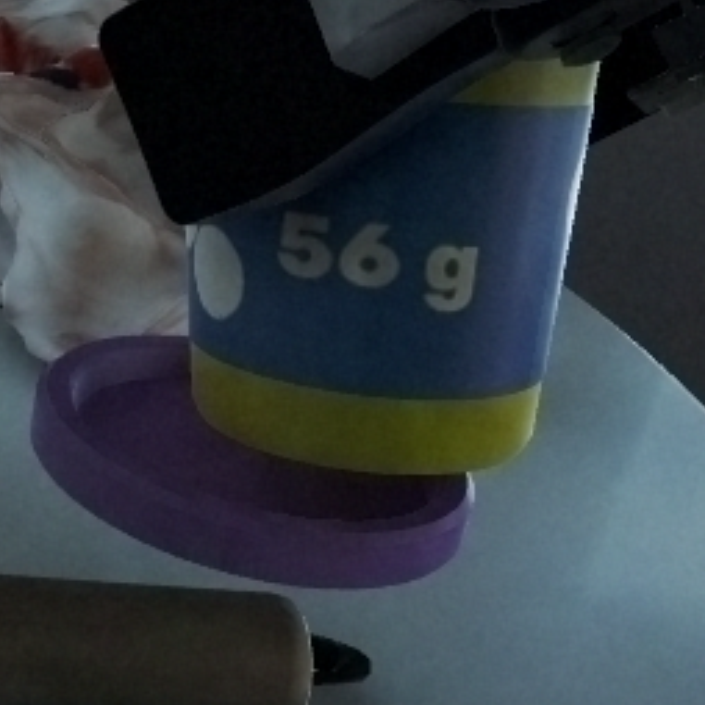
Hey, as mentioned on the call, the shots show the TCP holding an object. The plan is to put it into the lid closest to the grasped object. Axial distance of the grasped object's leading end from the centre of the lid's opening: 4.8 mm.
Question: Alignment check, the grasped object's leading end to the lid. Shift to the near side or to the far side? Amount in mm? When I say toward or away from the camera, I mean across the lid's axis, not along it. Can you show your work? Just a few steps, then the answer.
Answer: Leading end at (360, 419), lid at (261, 424)
Gap along the axis ≈ 4.8 mm
Pushed straight in, it lands at (348, 458)
Its miss has a component of 9.3 px to the near side
Scale that way ≈ 3.34 px/mm
Offset = 9.3 / 3.34 = 2.8 mm
Answer: 2.8 mm to the far side
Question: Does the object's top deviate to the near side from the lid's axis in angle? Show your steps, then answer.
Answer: If it were straight, the object would be seen about 69° from end-on
It's seen about 74° from end-on
Its top leans 74 - 69 = 5° to the far side, so its leading end points to the near side
Answer: no
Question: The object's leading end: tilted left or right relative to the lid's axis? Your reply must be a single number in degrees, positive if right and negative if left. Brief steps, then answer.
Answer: Leading end at (360, 419)
20 mm back along its center line: (380, 241)
If it were straight, that would be at (408, 250)
The difference has a component of 29.4 px left
At about 9.34 px/mm, that's 29.4 / 9.34 = 3.1 mm
Its top leans asin(3.1 / 20) = 9° that way, so its leading end points right
Answer: +9
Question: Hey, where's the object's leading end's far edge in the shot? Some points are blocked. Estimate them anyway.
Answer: (369, 375)
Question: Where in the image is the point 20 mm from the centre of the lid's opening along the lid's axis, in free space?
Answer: (306, 259)
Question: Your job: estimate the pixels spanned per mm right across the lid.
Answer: 8.9
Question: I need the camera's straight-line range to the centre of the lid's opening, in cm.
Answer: 18.6 cm
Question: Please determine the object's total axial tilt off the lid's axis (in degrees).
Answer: 10
